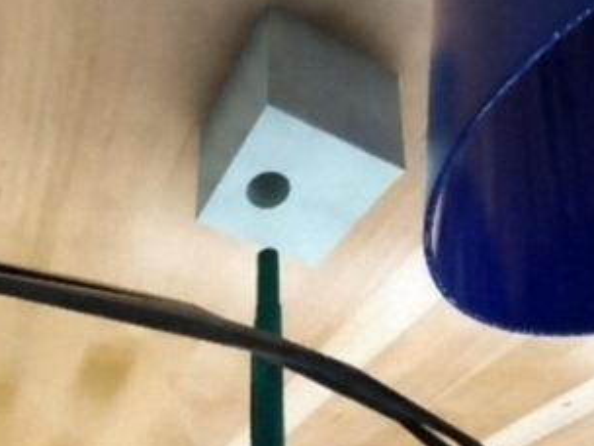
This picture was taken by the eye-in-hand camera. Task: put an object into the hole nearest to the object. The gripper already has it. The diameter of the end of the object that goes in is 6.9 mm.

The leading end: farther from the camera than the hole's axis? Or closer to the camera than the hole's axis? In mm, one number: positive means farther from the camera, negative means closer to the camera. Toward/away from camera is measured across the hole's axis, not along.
1.7

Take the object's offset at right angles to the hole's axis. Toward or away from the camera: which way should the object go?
Toward the camera

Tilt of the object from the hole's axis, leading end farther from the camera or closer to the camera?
Closer

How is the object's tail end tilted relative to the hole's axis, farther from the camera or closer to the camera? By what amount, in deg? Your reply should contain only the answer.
9.9 degrees farther

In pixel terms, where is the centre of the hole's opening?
(268, 190)

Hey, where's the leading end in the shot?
(267, 253)

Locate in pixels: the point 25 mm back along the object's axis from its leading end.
(268, 338)

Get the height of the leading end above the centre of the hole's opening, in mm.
20.5

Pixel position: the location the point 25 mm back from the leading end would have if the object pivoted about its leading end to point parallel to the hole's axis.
(267, 329)

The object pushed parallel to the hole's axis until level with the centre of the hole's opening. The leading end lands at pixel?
(268, 195)

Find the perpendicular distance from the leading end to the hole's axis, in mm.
1.7
